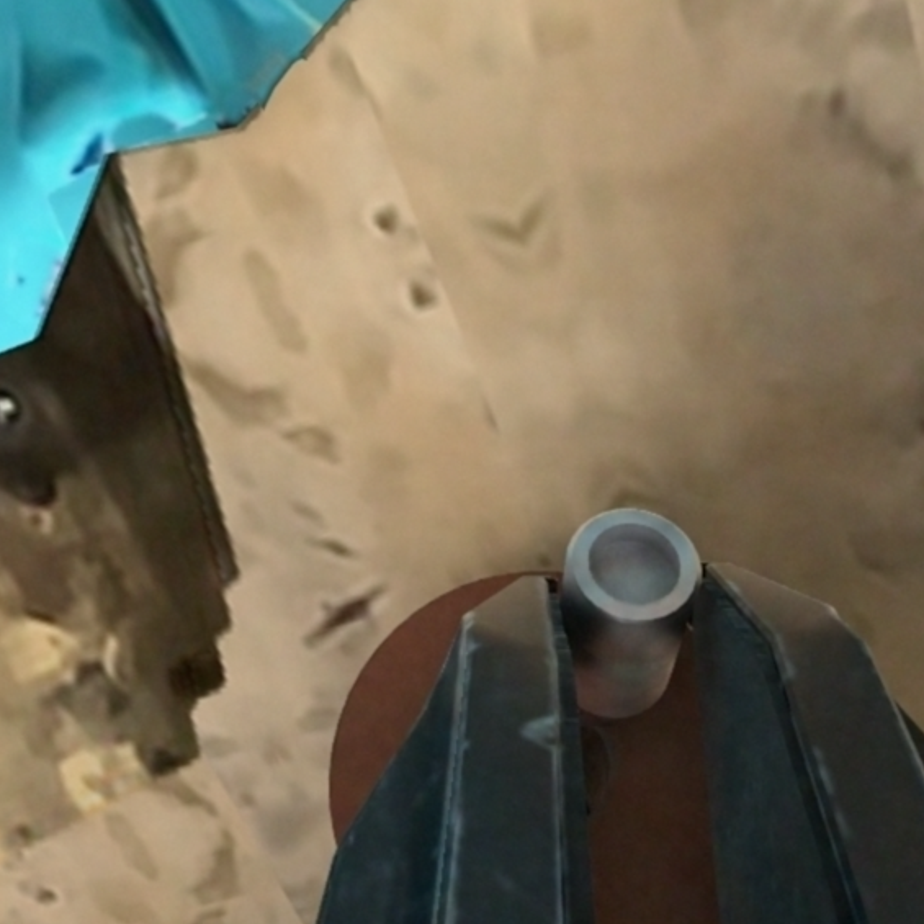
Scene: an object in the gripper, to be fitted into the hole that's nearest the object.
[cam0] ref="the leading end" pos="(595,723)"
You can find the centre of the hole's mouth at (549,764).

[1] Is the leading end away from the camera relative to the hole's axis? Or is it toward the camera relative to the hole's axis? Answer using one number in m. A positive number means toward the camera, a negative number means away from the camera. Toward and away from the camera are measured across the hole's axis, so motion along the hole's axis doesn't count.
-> -0.0038
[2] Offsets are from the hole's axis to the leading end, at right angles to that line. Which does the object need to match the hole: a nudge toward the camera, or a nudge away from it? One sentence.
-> It needs a nudge toward the camera.
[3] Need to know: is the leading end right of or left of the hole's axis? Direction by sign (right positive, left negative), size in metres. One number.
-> 0.0040
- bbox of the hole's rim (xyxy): [489, 705, 609, 827]
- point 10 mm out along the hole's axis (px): (556,730)
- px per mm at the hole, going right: 8.9
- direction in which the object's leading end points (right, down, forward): [-0.03, 0.66, 0.75]
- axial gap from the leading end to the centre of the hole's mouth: 0.0053 m
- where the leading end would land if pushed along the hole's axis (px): (591,741)
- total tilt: 0.8°
